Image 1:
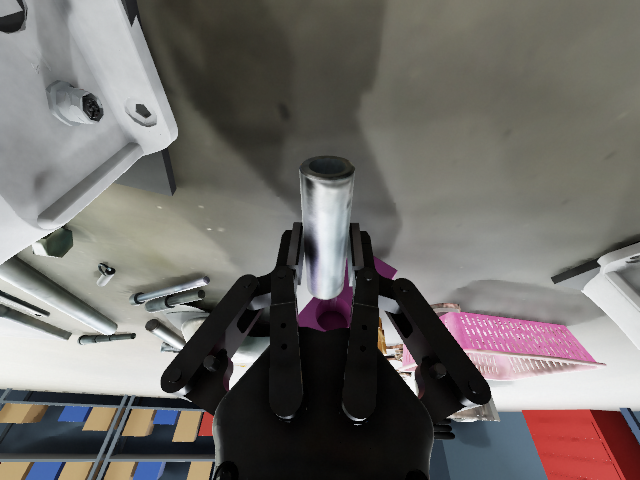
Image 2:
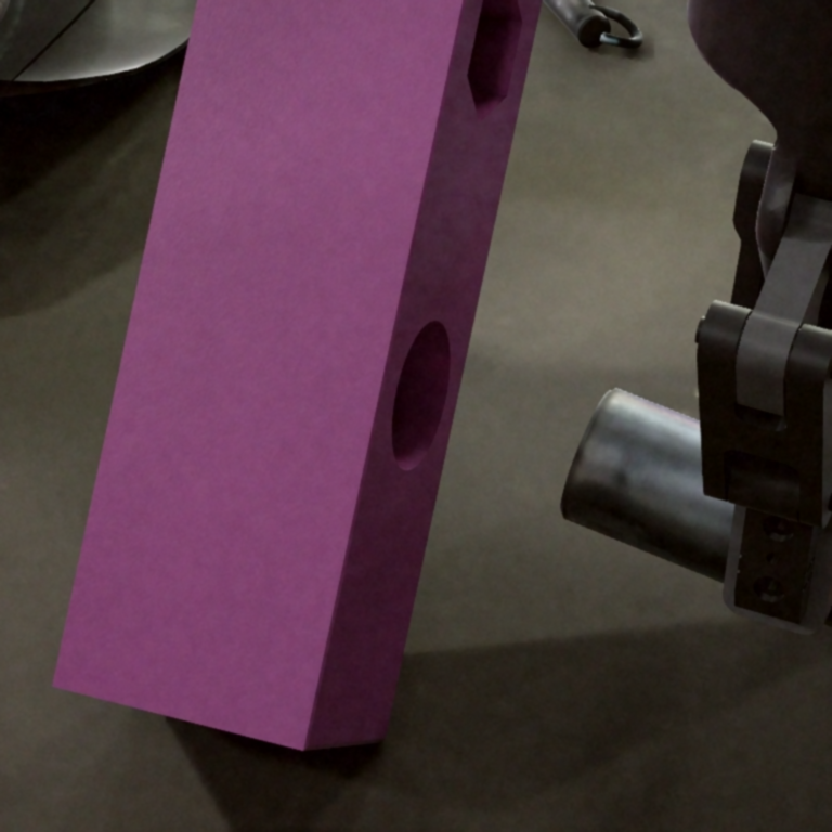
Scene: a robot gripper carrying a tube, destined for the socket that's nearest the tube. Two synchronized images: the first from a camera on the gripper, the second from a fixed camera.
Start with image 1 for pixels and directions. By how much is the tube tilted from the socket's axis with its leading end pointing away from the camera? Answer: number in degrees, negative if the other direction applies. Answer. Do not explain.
-12.4
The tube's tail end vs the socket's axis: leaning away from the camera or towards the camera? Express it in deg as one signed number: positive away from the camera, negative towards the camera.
12.4
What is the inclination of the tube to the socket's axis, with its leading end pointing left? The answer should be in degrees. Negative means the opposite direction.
-1.3
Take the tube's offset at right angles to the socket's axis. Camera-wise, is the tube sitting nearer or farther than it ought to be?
farther
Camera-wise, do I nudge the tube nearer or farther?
nearer
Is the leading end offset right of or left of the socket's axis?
Left
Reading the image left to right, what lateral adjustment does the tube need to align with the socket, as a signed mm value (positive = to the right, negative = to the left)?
+9.3 mm
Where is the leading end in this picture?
(324, 284)
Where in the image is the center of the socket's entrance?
(333, 313)
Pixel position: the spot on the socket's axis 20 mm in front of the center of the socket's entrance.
(334, 305)
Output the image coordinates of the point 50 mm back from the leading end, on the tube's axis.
(325, 238)
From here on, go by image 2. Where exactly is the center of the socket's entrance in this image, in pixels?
(421, 395)
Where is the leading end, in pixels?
(586, 451)
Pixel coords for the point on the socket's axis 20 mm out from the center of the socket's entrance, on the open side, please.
(508, 414)
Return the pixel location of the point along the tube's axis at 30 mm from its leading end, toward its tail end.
(716, 503)
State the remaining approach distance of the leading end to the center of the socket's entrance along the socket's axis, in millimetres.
34.3 mm
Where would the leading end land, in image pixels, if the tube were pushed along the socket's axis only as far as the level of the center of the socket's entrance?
(437, 419)
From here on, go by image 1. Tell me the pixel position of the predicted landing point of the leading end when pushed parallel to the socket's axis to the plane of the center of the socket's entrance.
(324, 301)
